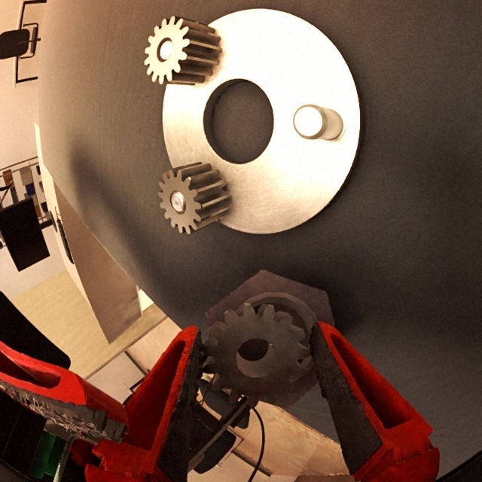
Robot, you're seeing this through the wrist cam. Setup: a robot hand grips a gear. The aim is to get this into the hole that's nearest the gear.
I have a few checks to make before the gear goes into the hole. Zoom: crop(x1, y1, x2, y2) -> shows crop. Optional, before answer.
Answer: crop(120, 232, 370, 482)
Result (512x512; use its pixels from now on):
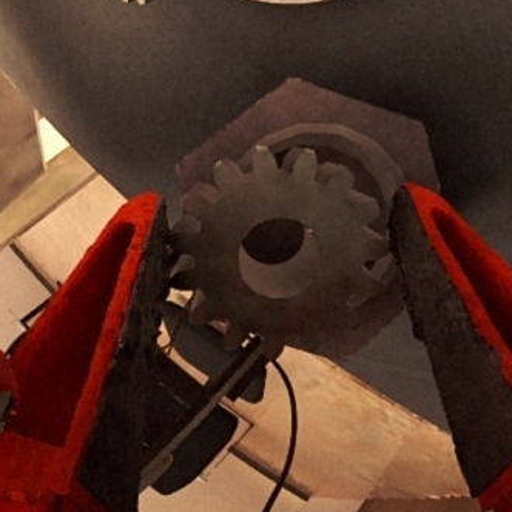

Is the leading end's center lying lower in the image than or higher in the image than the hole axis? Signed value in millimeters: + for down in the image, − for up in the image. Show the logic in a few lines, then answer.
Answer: Leading end at [272, 233], hole at [318, 217]
Gap along the axis ≈ 5.1 mm
Pushed straight in, it lands at [271, 234]
Its miss has a component of 16.0 px down in the image
Scale that way ≈ 3.98 px/mm
Offset = 16.0 / 3.98 = 4.0 mm
Final answer: 4.0

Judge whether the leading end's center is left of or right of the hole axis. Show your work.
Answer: Leading end at [272, 233], hole at [318, 217]
Gap along the axis ≈ 5.1 mm
Pushed straight in, it lands at [271, 234]
Its miss has a component of 46.9 px left
Scale that way ≈ 4.09 px/mm
Offset = 46.9 / 4.09 = 11.5 mm
Final answer: left

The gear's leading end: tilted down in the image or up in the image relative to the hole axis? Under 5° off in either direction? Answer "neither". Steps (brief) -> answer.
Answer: Leading end at [272, 233]
20 mm back along its center line: [277, 252]
If it were straight, that would be at [276, 230]
The difference has a component of 21.9 px down in the image
At about 5.0 px/mm, that's 21.9 / 5.0 = 4.4 mm
Its tail end leans asin(4.4 / 20) = 13° that way, so its leading end points up in the image
Final answer: up
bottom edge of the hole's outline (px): [319, 304]
